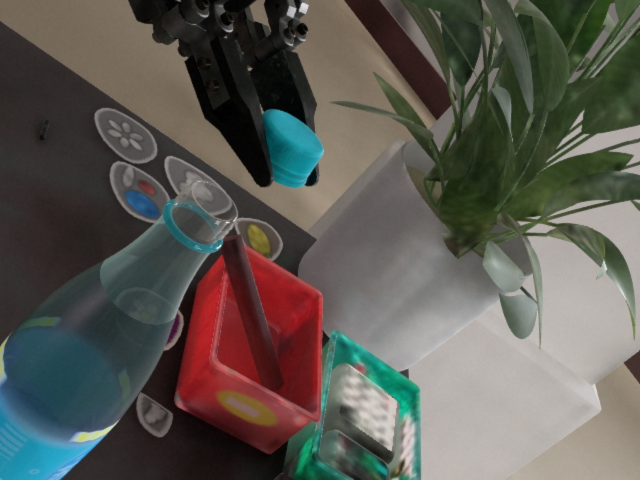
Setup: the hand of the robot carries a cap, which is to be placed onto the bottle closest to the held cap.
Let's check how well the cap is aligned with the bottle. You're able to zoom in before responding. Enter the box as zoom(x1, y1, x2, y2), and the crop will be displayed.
zoom(130, 110, 310, 290)
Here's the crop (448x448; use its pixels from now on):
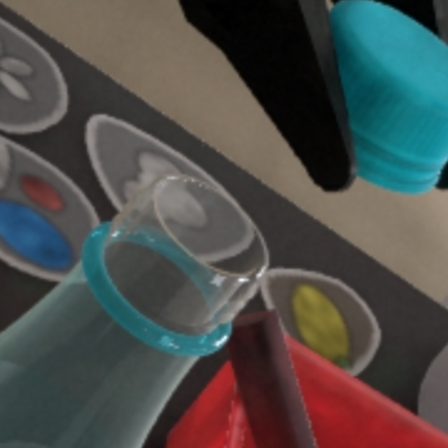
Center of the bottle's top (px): (209, 226)
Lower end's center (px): (355, 130)
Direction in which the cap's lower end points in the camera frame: [-0.56, 0.71, 0.42]
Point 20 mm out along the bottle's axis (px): (277, 145)
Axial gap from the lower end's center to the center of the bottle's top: 0.0255 m
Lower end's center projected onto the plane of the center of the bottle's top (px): (268, 231)
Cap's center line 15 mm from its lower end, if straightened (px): (408, 68)
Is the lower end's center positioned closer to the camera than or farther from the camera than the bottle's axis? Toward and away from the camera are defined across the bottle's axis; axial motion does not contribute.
Farther
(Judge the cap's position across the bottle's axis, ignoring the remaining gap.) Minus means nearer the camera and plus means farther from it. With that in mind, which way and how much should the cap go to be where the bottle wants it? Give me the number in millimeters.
-12.0 mm
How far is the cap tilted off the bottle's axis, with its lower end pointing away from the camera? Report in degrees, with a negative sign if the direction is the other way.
-3
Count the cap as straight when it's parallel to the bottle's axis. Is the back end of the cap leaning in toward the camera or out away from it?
away
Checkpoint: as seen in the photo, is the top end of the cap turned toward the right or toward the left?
left
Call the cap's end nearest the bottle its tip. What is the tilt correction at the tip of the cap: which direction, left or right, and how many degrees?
Left, 4°
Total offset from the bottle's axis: 0.0145 m
